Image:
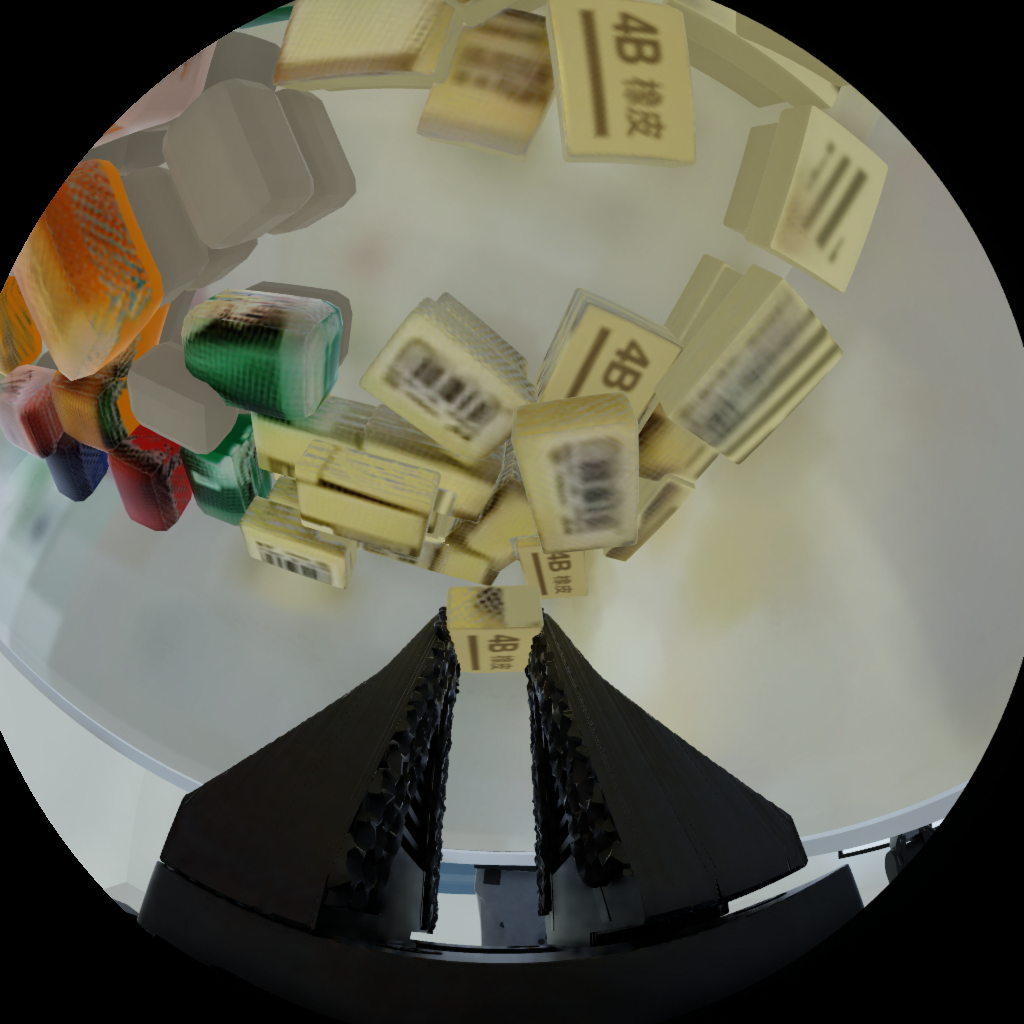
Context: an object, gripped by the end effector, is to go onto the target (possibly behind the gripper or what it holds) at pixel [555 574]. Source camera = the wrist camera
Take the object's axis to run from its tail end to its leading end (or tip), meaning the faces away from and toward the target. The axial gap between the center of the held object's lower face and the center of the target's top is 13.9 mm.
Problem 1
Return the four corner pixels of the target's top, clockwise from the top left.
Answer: (513, 546), (585, 540), (589, 597), (530, 601)
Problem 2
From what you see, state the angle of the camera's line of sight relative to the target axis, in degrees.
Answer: 55°
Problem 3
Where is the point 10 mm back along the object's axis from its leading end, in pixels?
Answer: (494, 650)
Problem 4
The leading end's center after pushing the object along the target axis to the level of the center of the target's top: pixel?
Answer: (496, 571)
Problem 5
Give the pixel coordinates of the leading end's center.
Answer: (492, 615)
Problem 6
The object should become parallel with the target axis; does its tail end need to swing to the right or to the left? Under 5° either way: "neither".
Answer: left
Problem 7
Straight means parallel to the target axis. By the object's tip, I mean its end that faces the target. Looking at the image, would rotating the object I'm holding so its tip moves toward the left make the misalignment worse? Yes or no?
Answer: Yes
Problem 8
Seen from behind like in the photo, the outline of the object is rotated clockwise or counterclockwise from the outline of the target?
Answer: clockwise
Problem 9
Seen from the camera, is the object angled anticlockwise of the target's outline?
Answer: No
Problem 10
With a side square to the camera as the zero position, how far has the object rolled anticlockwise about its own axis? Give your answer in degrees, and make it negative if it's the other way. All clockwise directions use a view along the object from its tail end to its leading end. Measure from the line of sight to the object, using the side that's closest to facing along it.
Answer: -1
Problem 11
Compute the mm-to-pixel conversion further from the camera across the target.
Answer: 2.0
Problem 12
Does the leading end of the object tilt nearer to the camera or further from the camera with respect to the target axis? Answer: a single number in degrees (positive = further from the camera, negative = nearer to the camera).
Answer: -2
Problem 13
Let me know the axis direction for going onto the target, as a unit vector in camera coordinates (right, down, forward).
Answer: [0.05, -0.72, 0.69]
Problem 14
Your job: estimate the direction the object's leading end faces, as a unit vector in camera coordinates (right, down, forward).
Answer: [-0.06, -0.75, 0.66]
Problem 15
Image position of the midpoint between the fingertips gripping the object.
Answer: (494, 628)
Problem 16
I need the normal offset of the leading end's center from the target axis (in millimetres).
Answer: 16.5 mm
